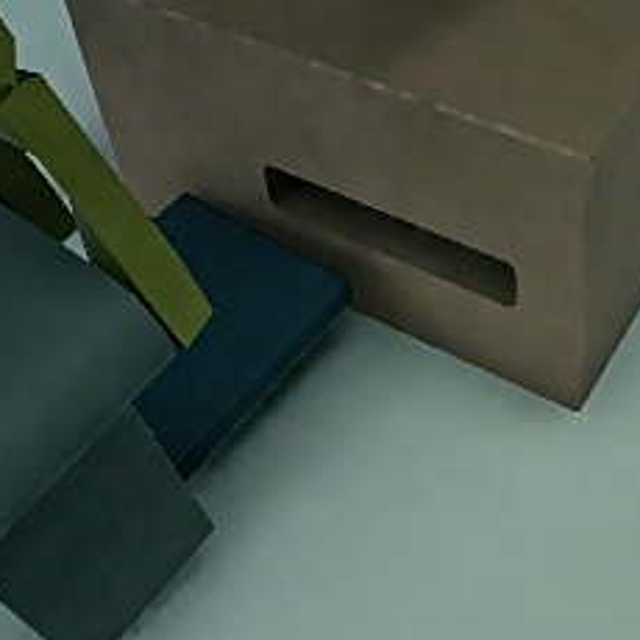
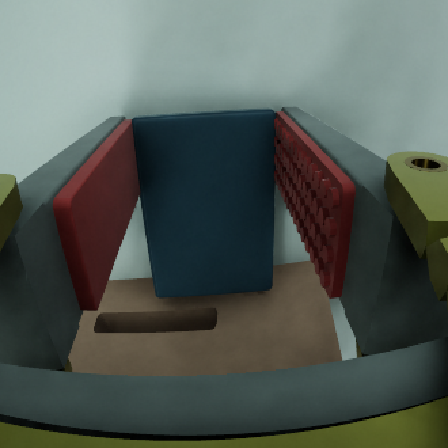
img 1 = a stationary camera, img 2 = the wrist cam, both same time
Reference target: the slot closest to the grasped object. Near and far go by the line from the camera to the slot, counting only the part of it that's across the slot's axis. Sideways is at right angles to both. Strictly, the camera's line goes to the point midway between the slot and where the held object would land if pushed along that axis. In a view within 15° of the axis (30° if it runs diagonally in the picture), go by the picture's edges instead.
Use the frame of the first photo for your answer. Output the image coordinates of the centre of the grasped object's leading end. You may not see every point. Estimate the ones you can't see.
x=267, y=239

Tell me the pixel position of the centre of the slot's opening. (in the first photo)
x=384, y=233

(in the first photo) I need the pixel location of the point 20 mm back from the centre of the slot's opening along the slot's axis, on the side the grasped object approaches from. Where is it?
x=306, y=326

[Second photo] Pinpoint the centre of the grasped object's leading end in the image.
x=214, y=292

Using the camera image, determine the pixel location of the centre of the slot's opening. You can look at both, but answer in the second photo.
x=153, y=321

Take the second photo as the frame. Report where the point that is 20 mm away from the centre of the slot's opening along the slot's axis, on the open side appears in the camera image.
x=134, y=281

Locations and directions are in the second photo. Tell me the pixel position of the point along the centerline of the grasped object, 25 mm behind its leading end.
x=210, y=230

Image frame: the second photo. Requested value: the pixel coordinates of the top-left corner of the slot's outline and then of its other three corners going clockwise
x=98, y=312, x=217, y=307, x=216, y=329, x=92, y=332

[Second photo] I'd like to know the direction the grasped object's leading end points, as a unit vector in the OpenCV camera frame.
[0.05, 0.94, 0.34]

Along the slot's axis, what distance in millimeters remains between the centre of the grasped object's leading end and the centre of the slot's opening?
3 mm

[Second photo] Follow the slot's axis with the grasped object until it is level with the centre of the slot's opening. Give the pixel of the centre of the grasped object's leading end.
x=215, y=298

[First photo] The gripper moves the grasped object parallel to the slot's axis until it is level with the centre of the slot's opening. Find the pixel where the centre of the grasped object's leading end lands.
x=279, y=226

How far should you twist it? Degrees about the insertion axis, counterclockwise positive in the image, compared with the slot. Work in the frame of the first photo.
-7

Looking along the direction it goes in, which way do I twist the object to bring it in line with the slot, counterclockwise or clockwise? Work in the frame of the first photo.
Twist it 7° clockwise.

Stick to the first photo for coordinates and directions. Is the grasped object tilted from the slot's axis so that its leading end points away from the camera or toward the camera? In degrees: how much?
10 degrees toward

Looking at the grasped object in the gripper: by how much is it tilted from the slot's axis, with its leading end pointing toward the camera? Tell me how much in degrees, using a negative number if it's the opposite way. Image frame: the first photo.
10

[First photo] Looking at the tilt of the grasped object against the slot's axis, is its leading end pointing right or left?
right

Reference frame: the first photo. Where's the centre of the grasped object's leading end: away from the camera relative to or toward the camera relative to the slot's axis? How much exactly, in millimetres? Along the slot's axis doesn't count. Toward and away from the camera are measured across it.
19 mm away

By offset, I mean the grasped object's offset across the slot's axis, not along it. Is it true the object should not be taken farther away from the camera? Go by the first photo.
Yes

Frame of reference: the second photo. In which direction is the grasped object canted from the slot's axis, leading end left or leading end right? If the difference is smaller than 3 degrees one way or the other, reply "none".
left

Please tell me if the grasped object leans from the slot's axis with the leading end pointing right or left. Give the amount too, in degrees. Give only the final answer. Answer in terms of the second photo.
10 degrees left
